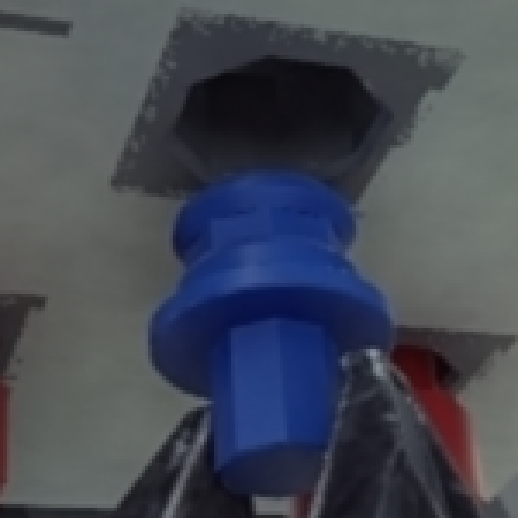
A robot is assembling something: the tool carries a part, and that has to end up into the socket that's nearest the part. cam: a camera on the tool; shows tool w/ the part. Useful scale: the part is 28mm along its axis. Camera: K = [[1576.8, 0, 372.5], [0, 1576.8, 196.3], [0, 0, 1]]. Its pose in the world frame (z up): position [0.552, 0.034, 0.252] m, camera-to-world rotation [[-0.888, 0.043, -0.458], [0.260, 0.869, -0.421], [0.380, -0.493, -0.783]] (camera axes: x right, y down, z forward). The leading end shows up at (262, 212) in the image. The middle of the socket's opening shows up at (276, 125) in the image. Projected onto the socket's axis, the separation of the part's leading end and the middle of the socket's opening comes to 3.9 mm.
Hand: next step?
Shift the part 2.1 mm to the right and 8.9 mm toward the viewer. Then push it straight in.
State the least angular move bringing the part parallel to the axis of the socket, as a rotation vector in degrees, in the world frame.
[-1, 0, 1]
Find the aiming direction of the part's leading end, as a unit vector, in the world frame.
[-0.20, -0.98, -0.08]
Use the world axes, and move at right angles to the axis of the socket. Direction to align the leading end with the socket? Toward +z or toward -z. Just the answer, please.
+z
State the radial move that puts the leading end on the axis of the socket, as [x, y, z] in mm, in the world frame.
[1.2, -0.8, 9.0]
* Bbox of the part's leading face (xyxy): [175, 161, 348, 259]
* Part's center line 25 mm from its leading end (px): (280, 442)
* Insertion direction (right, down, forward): [-0.11, -0.83, 0.55]
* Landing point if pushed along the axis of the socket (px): (259, 179)
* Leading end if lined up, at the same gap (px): (280, 159)
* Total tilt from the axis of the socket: 1°
